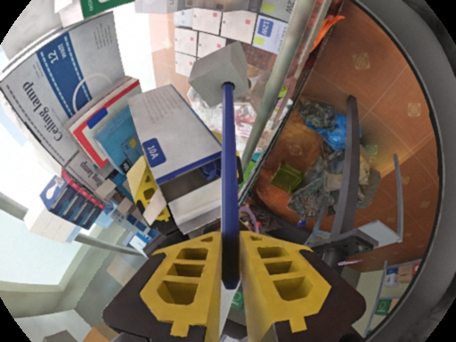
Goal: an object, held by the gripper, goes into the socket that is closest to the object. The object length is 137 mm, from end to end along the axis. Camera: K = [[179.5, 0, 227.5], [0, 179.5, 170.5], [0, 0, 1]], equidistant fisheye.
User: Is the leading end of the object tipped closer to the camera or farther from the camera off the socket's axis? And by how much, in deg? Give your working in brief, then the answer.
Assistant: Leading end at (227, 87)
50 mm back along its center line: (228, 141)
If it were straight, that would be at (227, 136)
The difference has a component of 5.4 px farther from the camera
At about 0.97 px/mm, that's 5.4 / 0.97 = 5.6 mm
Its back end leans asin(5.6 / 50) = 6° that way, so its leading end points closer to the camera
Answer: 6° closer

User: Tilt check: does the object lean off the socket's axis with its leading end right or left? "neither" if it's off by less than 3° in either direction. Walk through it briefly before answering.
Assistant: Leading end at (227, 87)
50 mm back along its center line: (228, 141)
If it were straight, that would be at (227, 136)
The difference has a component of 1.8 px right
At about 1.62 px/mm, that's 1.8 / 1.62 = 1.1 mm
Its back end leans asin(1.1 / 50) = 1° that way, so its leading end points left
Answer: neither

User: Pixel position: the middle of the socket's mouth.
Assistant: (228, 87)

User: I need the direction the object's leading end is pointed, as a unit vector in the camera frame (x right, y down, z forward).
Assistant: [-0.01, -0.94, 0.35]

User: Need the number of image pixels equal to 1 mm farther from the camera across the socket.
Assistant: 1.0

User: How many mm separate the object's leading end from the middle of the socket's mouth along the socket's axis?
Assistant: 0.8 mm

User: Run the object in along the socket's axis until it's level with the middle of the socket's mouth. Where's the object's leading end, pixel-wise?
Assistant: (227, 86)

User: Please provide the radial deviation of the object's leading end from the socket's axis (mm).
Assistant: 0.4
